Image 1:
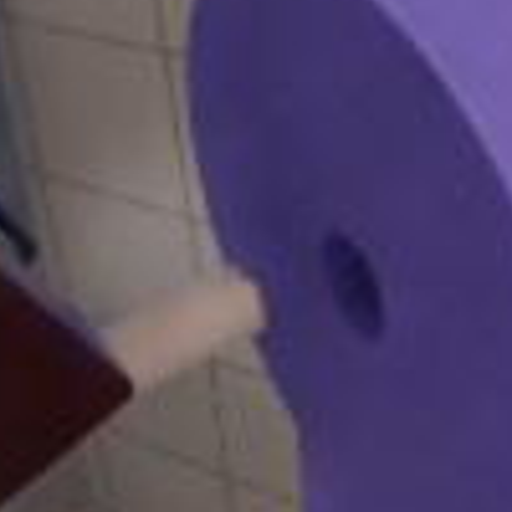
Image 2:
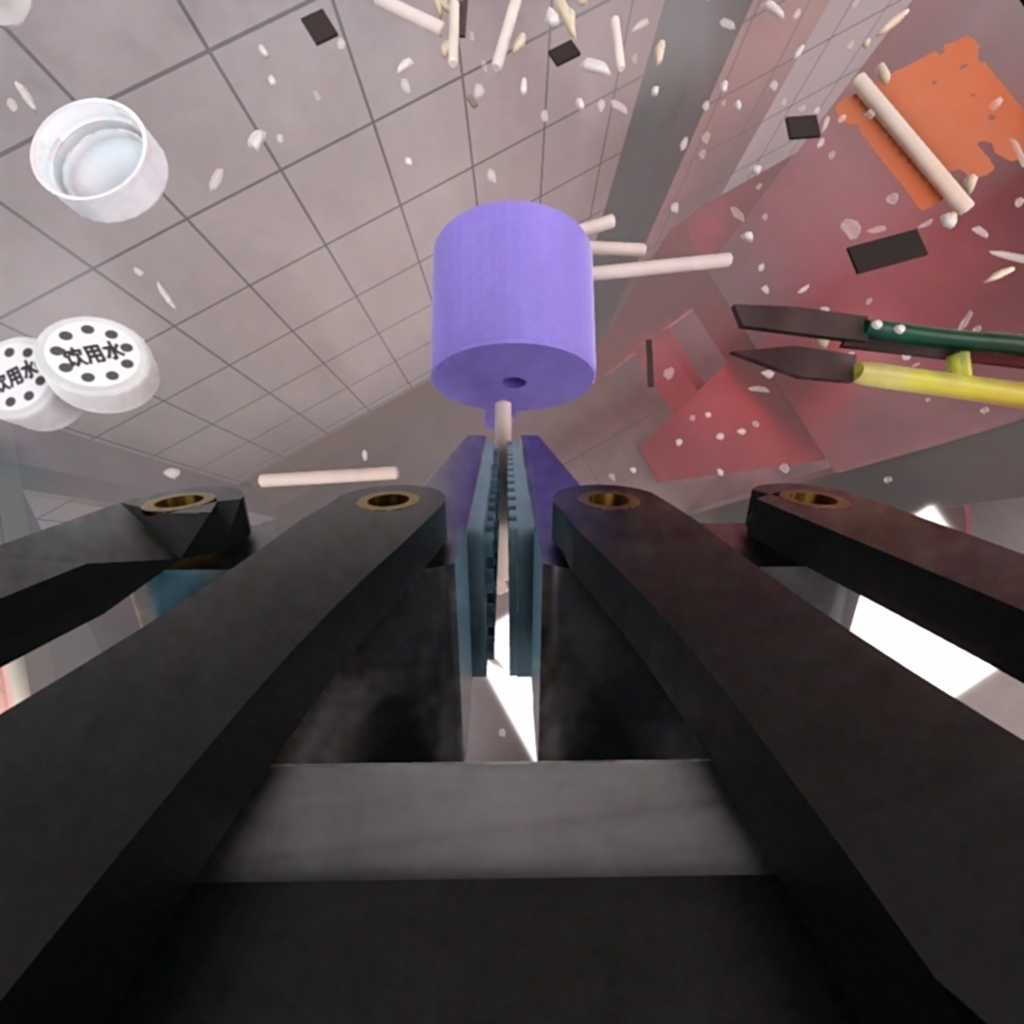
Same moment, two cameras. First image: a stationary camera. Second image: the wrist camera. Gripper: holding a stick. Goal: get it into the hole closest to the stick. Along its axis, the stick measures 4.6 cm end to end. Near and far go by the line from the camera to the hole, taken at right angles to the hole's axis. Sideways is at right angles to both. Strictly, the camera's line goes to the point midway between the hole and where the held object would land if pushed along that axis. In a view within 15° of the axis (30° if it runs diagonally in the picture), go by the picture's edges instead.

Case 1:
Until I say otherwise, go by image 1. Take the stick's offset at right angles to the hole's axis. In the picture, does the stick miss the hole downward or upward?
It misses upward in the picture.

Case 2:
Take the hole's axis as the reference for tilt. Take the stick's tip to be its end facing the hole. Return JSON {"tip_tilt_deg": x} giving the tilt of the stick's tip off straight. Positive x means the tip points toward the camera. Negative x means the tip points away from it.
{"tip_tilt_deg": 3.9}

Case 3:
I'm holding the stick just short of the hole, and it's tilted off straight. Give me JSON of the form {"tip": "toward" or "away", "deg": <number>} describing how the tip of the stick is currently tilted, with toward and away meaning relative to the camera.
{"tip": "toward", "deg": 3.9}

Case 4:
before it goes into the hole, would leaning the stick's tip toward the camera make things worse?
yes

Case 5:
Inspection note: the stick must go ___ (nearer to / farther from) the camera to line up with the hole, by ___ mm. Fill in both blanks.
Nearer to, 1.9 mm

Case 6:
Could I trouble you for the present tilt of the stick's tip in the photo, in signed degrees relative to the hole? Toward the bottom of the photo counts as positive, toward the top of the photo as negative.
-3.9°

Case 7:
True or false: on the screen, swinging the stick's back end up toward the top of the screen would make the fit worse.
False

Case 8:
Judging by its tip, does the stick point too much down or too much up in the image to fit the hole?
up
